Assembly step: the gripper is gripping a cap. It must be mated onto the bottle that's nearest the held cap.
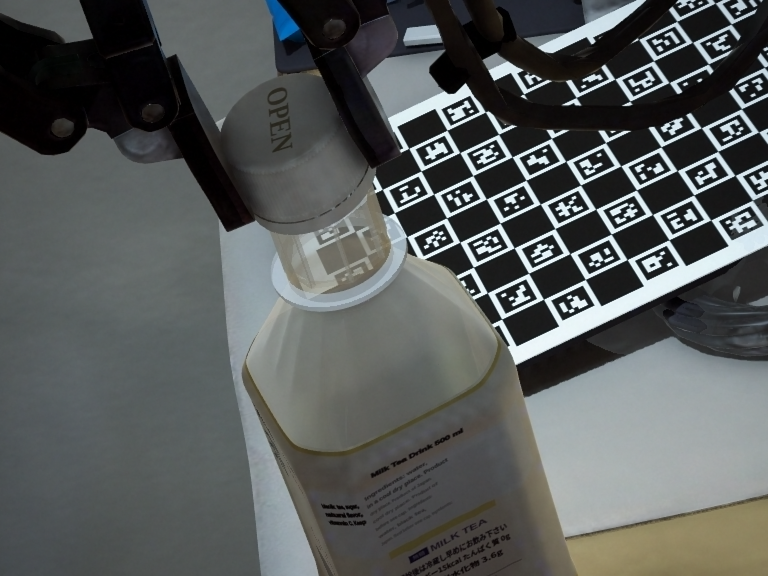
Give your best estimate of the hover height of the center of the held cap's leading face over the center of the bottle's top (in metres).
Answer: 0.0037
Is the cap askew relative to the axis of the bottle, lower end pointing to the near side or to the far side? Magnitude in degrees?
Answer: 5° to the far side
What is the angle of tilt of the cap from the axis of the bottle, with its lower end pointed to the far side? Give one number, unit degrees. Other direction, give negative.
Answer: 5
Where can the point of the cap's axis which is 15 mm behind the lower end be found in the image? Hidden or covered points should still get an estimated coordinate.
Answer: (289, 138)
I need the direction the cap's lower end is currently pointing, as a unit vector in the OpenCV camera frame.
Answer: [0.33, 0.63, 0.70]
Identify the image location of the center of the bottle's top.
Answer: (316, 195)
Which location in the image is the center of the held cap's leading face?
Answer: (312, 182)
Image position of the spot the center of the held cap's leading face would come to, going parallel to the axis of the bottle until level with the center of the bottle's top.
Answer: (316, 194)
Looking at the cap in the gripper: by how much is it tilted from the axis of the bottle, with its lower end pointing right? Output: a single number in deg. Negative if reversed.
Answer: 7
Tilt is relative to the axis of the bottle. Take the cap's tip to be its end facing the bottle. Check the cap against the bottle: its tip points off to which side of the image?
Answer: Right
